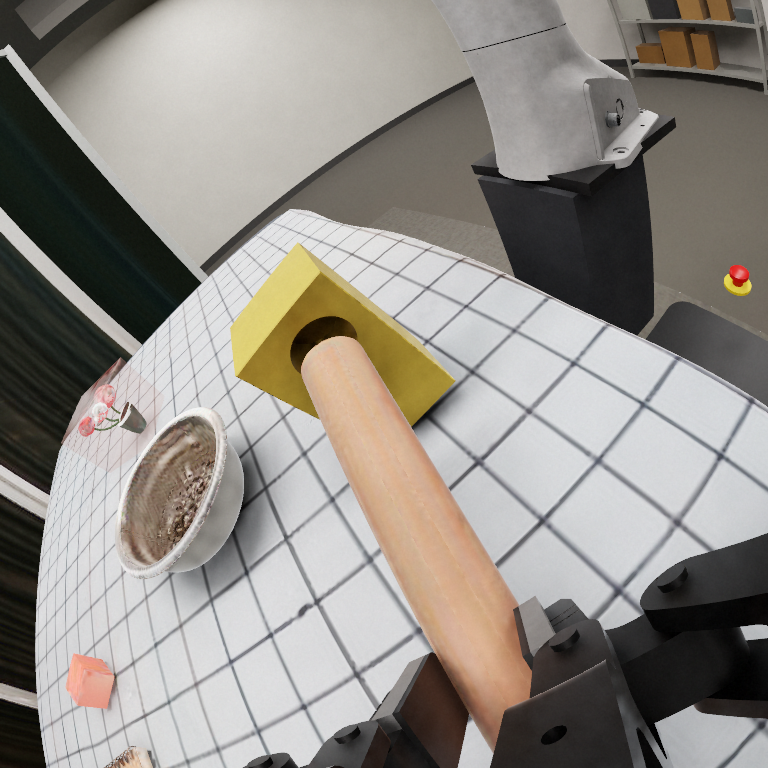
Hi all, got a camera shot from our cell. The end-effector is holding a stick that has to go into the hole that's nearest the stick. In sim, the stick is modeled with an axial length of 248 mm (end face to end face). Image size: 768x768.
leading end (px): (329, 358)
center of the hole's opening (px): (324, 348)
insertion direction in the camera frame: [-0.37, -0.55, 0.74]
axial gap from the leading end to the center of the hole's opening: 0.018 m
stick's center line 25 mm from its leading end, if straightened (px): (348, 394)
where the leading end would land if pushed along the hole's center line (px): (318, 337)
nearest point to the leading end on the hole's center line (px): (335, 369)
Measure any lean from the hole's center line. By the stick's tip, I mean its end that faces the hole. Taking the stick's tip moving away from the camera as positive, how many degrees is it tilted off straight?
-13°
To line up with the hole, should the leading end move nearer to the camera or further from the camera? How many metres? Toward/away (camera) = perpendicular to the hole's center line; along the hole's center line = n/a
0.006 m further
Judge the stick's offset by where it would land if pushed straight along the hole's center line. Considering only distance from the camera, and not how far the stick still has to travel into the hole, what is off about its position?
It is too close to the camera
